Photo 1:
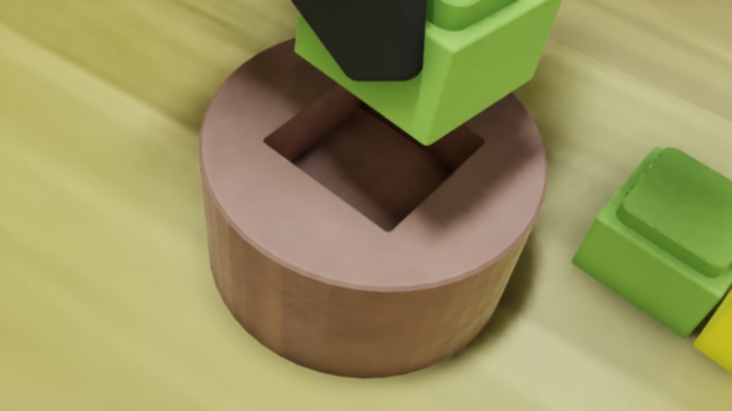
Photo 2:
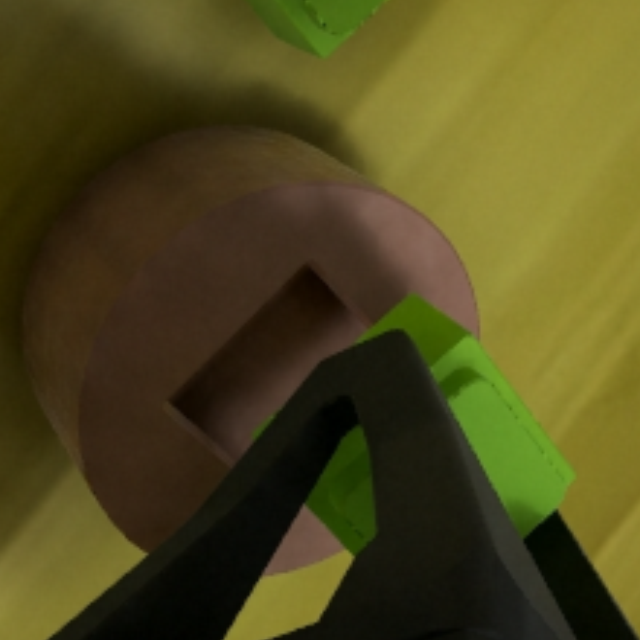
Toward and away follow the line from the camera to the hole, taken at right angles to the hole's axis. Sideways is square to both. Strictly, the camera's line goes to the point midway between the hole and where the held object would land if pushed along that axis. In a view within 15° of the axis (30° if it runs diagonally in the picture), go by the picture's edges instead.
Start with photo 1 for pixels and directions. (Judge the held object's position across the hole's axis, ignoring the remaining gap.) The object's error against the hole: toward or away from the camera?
Toward

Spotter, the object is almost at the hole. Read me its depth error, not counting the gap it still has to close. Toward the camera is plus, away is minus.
+3 mm

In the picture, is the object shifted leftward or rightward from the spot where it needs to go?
It's shifted rightward.

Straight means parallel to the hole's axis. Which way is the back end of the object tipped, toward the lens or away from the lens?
Away from the lens

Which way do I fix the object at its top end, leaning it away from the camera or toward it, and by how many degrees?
Toward the camera, 6°

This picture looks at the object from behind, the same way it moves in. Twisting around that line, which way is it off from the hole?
Clockwise.

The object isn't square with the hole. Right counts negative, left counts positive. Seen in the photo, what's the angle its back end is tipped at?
-3°
